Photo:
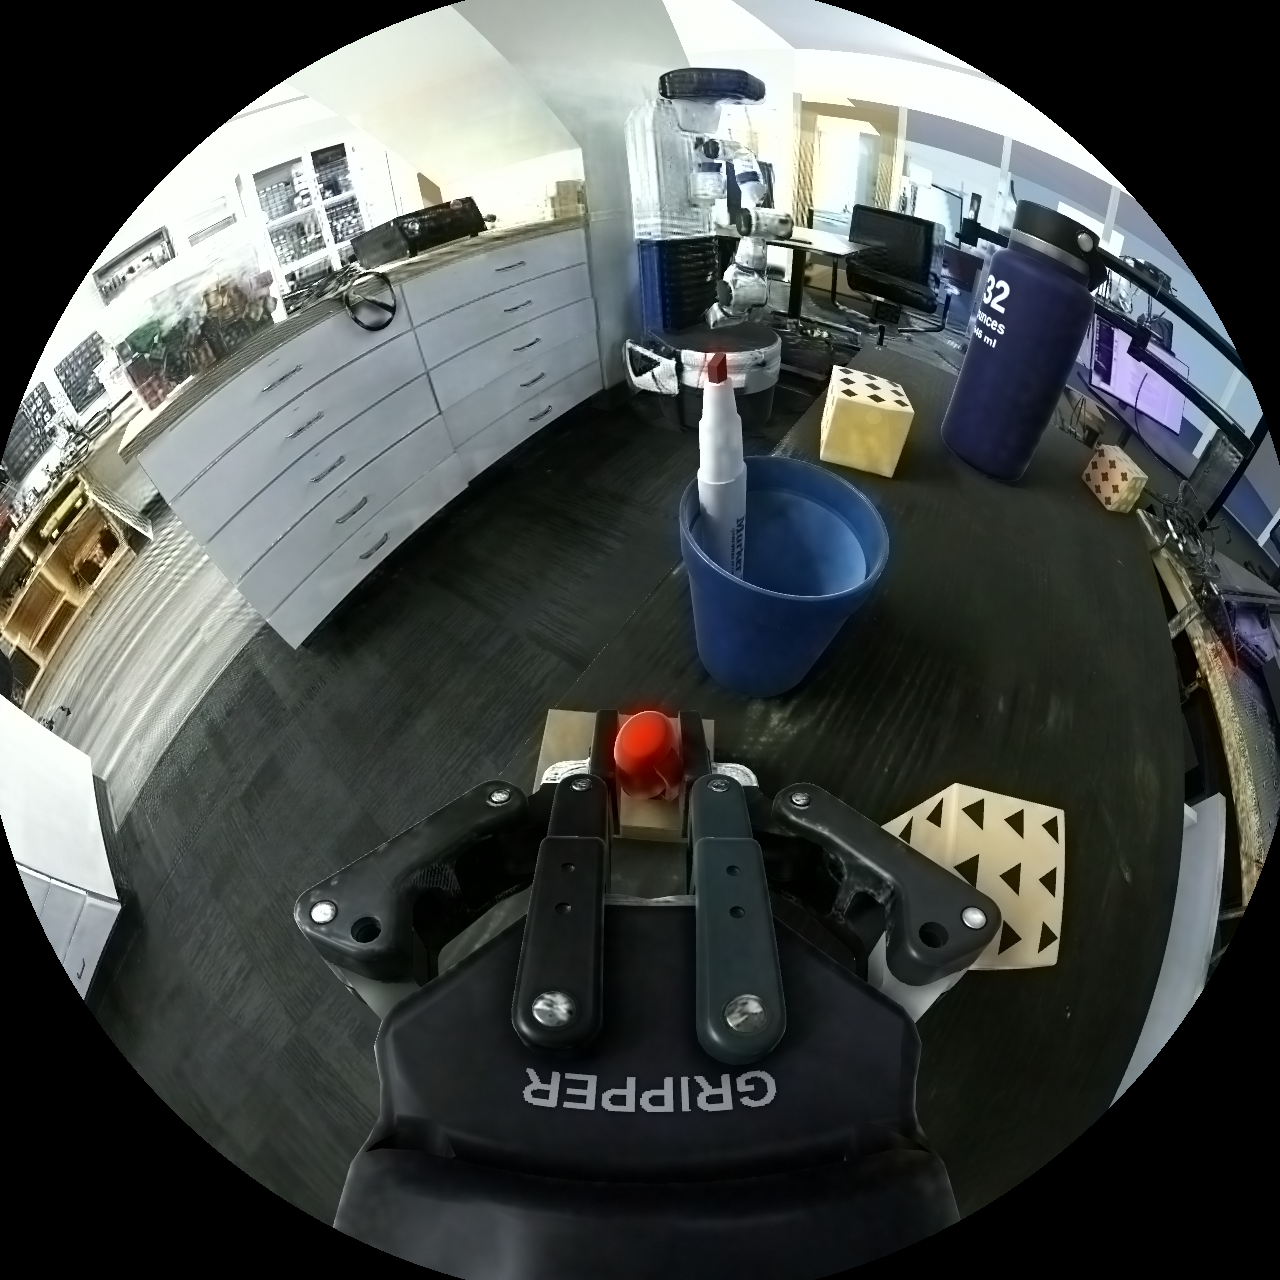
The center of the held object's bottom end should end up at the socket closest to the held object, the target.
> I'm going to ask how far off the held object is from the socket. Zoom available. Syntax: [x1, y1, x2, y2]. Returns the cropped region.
[570, 650, 760, 840]
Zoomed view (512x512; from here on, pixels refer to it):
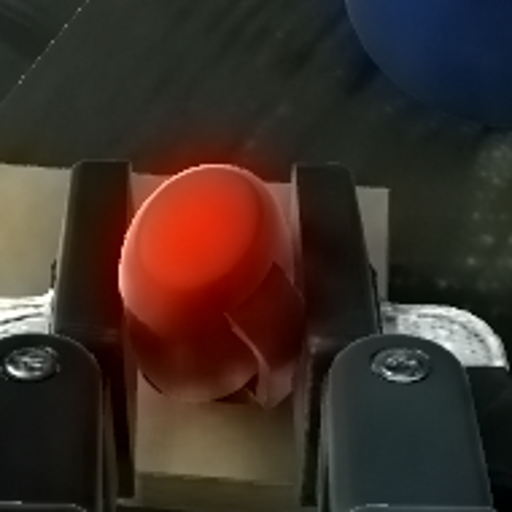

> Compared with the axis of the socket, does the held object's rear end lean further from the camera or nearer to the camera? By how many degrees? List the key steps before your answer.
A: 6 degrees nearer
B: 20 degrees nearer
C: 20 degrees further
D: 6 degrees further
If it were straight, the held object would be seen about 17° from end-on
It's seen about 11° from end-on
Its rear end leans 17 - 11 = 6° nearer to the camera, so its leading end points further from the camera
Answer: A

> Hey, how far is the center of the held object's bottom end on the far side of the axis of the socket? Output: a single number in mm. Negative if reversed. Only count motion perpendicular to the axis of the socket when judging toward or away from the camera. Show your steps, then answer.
Leading end at (224, 339), socket at (222, 330)
Gap along the axis ≈ 2.6 mm
Pushed straight in, it lands at (225, 345)
Its miss has a component of 14.9 px nearer to the camera
Scale that way ≈ 7.27 px/mm
Offset = 14.9 / 7.27 = 2.0 mm
Answer: -2.0
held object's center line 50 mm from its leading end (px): (211, 237)
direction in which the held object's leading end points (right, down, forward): [0.05, 0.46, 0.89]
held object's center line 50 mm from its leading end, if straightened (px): (206, 183)
